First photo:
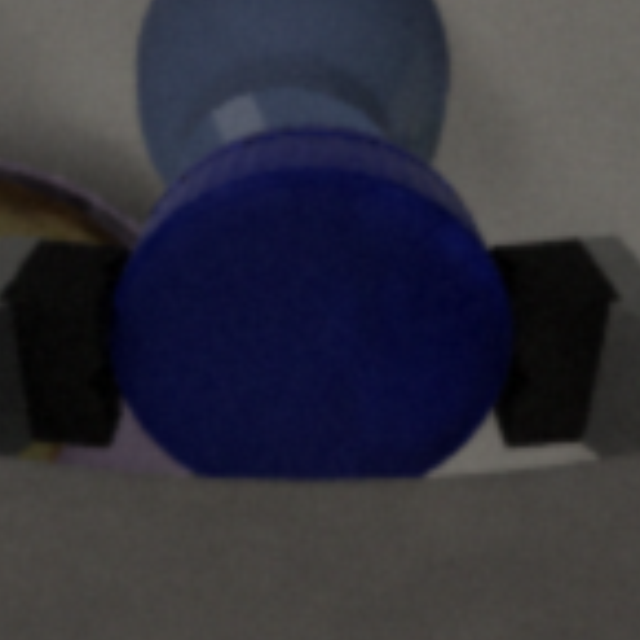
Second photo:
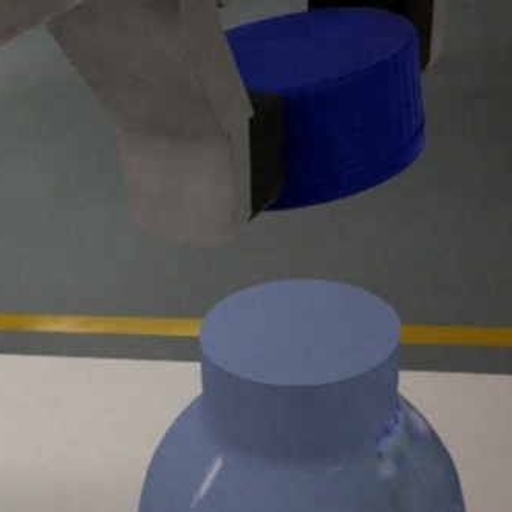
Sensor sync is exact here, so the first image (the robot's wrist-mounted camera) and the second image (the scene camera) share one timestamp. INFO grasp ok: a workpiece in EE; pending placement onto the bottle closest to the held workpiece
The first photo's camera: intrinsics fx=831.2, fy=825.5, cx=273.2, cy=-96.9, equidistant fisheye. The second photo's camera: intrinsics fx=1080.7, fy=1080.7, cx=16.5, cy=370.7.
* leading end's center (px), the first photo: (309, 288)
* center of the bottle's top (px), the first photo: (290, 193)
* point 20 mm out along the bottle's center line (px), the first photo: (290, 254)
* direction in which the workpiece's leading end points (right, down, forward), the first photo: [0.04, 0.06, 1.00]
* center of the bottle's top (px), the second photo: (297, 327)
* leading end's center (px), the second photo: (294, 156)
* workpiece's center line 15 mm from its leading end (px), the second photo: (282, 67)
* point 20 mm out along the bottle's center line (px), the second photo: (298, 229)
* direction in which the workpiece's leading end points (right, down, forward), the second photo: [0.25, 0.82, 0.51]
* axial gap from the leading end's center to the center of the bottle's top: 32.0 mm
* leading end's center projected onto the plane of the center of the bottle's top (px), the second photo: (294, 318)
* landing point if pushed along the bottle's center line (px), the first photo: (306, 181)
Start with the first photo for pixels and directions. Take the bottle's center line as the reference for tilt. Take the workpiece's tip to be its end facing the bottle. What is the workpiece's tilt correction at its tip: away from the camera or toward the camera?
The tip needs 8° toward the camera.
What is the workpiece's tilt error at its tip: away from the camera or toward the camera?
The tip is off by 8° away from the camera.
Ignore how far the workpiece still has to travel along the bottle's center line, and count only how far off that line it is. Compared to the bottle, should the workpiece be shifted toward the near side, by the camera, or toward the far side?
Toward the far side, 1.9 mm.
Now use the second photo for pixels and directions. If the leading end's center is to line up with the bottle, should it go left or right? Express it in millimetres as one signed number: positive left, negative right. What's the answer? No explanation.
-0.6
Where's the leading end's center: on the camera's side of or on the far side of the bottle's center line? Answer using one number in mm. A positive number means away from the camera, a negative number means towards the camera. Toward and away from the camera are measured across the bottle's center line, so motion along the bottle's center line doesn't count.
2.9
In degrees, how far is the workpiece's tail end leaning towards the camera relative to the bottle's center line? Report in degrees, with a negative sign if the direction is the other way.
-3
